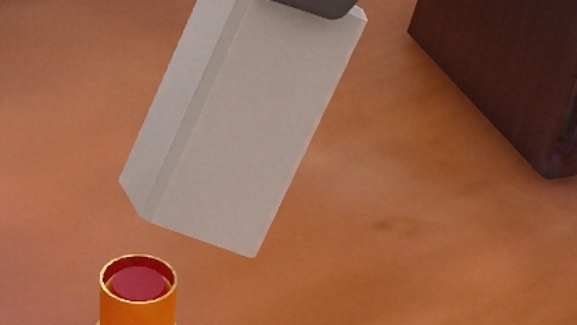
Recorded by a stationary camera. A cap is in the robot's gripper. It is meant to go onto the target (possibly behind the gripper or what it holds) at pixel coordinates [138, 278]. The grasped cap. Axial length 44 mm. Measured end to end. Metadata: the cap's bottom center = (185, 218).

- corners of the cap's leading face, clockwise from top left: (116, 177), (224, 216), (258, 260), (141, 219)
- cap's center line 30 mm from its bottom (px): (260, 55)
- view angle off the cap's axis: 76.8 degrees
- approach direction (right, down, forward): [-0.11, 0.76, 0.64]
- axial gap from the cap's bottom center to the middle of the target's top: 9.0 mm
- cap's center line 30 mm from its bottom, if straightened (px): (195, 62)

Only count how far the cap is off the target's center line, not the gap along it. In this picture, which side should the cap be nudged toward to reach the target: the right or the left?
It should be nudged toward the left.

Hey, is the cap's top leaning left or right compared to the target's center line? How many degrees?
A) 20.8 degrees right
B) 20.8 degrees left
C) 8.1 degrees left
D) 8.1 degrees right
A

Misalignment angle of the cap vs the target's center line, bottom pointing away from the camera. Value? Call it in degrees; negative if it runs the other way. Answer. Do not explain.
-22.7

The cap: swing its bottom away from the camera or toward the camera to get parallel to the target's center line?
away

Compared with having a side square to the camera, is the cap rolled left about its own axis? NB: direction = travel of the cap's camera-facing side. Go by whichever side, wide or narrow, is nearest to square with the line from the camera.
no

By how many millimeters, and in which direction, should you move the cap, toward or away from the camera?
5.8 mm toward the camera

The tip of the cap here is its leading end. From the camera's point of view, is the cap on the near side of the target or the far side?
The far side.
